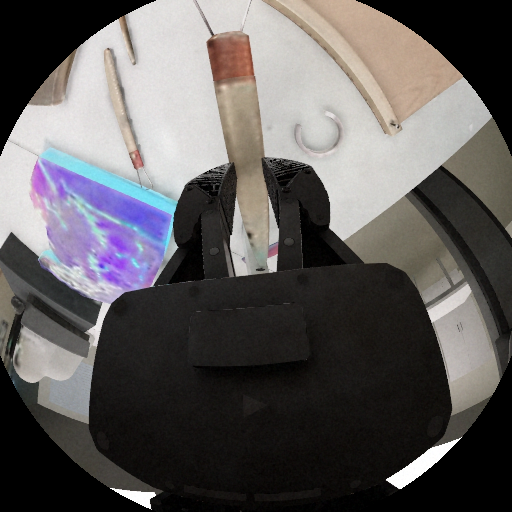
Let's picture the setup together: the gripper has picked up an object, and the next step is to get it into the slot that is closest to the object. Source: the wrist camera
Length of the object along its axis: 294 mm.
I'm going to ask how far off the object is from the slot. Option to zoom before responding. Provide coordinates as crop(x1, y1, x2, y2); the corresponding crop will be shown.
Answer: crop(200, 200, 300, 300)
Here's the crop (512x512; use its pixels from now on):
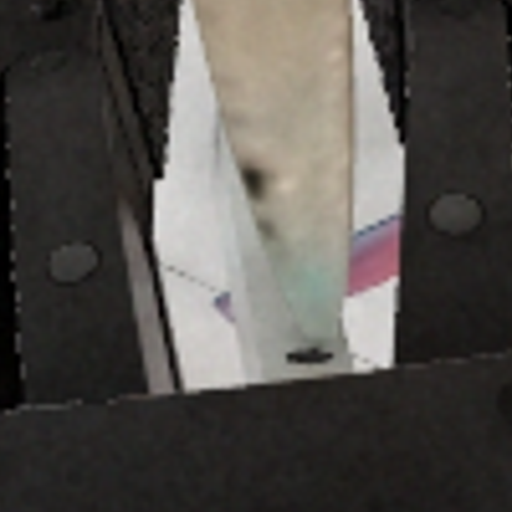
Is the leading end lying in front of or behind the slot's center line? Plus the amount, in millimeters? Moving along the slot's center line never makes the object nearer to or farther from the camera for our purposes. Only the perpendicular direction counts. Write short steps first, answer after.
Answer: Leading end at [322, 345], slot at [309, 356]
Gap along the axis ≈ 2.4 mm
Pushed straight in, it lands at [321, 351]
Its miss has a component of 7.5 px away from the viewer
Scale that way ≈ 3.15 px/mm
Offset = 7.5 / 3.15 = 2.4 mm
=> 2.4 mm behind
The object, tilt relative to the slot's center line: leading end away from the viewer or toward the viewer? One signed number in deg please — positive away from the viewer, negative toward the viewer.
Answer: 2
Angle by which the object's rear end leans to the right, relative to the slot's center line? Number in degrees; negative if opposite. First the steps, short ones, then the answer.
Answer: Leading end at [322, 345]
50 mm back along its center line: [303, 206]
If it were straight, that would be at [345, 204]
The difference has a component of 41.9 px to the left
At about 4.68 px/mm, that's 41.9 / 4.68 = 9.0 mm
Its rear end leans asin(9.0 / 50) = 10° that way, so its leading end points to the right
=> -10
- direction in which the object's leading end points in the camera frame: [0.11, 0.64, 0.76]
